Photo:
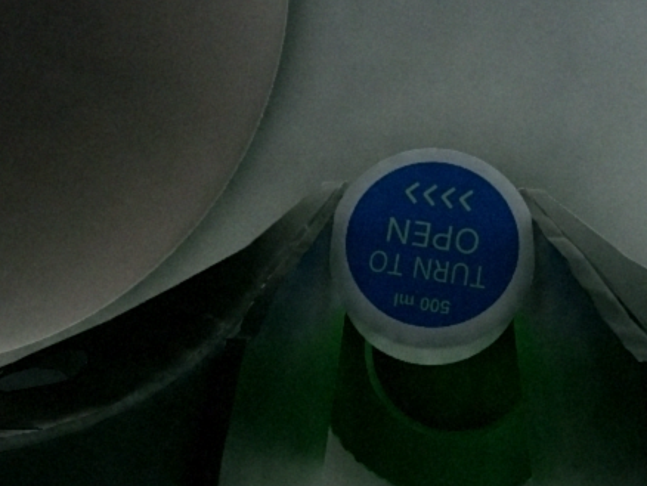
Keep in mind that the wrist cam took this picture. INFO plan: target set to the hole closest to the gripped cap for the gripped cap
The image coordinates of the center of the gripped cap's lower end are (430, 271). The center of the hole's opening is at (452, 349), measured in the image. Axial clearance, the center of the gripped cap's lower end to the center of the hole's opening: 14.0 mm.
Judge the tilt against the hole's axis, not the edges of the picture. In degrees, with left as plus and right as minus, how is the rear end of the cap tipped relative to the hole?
-3.6°

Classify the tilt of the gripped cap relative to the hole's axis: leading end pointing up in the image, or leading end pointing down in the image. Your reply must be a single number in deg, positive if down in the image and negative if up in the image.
10.8

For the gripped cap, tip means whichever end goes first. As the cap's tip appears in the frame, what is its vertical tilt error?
Tip tilted down

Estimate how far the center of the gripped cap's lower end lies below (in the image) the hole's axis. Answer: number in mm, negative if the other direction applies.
-13.0

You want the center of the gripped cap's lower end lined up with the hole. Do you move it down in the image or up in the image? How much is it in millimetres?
13.0 mm down

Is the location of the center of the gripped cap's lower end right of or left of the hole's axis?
left

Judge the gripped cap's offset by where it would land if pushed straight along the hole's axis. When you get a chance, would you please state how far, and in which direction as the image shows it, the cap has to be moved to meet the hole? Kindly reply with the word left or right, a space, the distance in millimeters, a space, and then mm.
right 3.2 mm

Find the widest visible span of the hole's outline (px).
180

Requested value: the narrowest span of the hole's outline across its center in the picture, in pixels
176

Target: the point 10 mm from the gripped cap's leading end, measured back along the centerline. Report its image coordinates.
(431, 254)

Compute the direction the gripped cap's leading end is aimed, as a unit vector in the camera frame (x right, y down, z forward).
[0.03, 0.28, 0.96]

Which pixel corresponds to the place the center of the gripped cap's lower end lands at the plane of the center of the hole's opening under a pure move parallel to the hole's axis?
(434, 276)

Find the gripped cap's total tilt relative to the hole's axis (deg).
11.4
